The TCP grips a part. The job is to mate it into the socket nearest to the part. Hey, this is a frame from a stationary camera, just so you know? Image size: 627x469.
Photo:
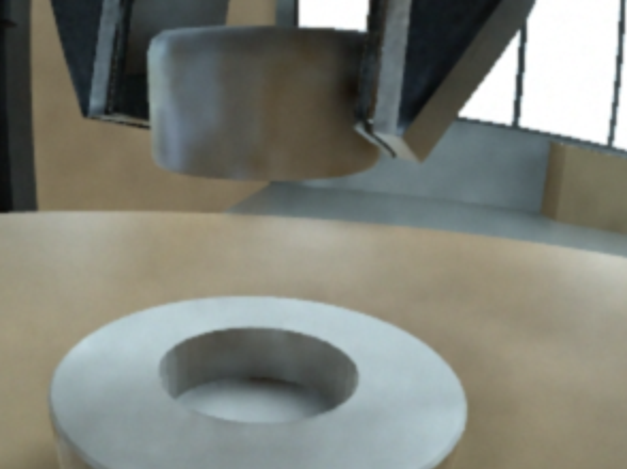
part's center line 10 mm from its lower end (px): (265, 85)
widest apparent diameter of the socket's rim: 201 px
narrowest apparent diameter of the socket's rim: 95 px
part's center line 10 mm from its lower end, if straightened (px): (268, 85)
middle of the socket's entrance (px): (258, 367)
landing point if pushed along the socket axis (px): (258, 369)
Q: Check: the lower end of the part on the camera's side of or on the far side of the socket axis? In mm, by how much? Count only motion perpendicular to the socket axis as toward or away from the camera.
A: 0.8 mm to the camera's side
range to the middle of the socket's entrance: 9.2 cm
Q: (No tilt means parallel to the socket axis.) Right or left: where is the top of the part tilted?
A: left
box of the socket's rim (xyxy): [157, 327, 358, 422]
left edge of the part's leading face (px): (153, 156)
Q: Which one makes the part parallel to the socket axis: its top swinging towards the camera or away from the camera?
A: away
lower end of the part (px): (265, 154)
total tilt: 7°
